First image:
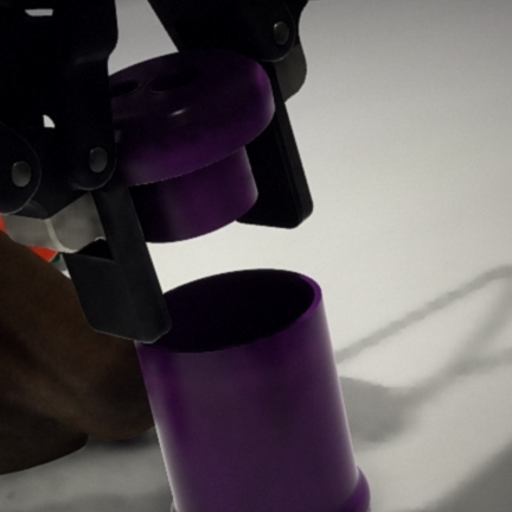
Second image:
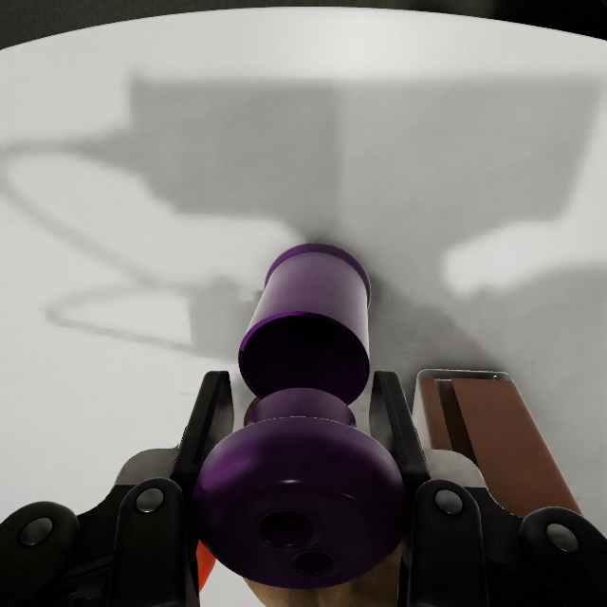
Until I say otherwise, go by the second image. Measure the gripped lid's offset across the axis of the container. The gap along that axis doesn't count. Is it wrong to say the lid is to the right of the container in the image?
No

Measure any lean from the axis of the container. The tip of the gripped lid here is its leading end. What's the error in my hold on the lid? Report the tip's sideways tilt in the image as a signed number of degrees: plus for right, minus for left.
-6°

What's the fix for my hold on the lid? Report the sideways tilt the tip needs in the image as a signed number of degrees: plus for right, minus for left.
6°

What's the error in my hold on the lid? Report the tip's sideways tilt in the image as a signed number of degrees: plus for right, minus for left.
-6°
